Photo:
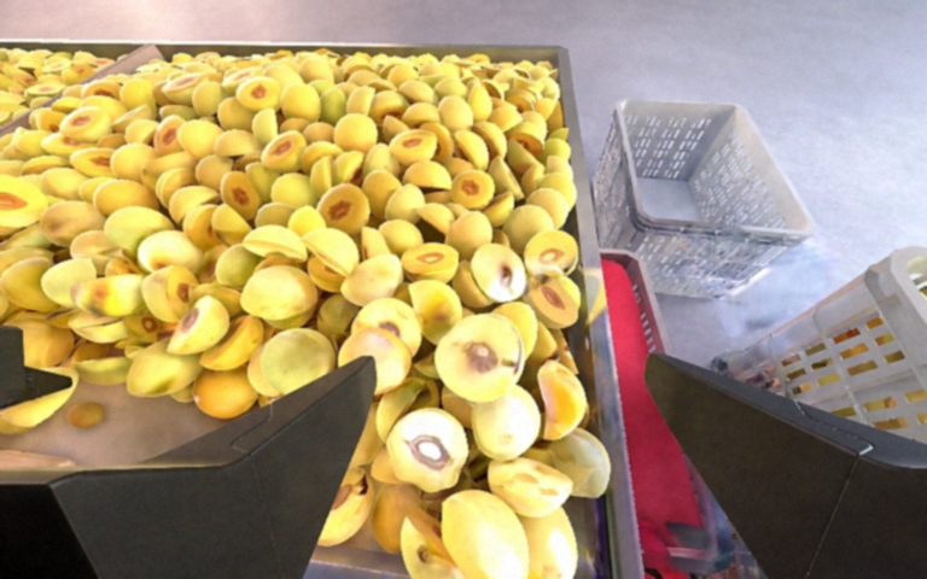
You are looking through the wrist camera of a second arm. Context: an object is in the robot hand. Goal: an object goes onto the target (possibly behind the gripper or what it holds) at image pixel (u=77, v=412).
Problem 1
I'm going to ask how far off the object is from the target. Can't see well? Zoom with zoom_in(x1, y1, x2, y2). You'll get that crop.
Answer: zoom_in(0, 310, 140, 450)
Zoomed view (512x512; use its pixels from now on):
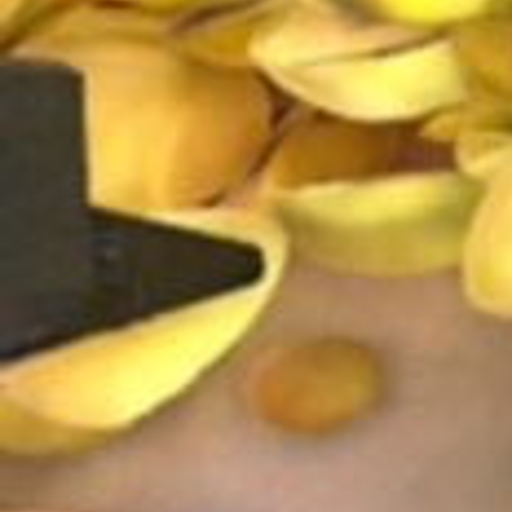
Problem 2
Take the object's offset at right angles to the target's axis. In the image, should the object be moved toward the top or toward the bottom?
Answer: Bottom
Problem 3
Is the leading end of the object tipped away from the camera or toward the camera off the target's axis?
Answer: Toward
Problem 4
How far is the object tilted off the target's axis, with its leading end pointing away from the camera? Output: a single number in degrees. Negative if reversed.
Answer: -14
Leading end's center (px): x=182, y=315
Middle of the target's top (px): x=281, y=373
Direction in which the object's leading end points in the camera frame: [0.27, 0.57, 0.77]
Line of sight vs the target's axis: 52 deg
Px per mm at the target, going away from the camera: 2.7
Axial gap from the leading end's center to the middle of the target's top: 35.2 mm
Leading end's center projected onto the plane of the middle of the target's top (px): x=308, y=345
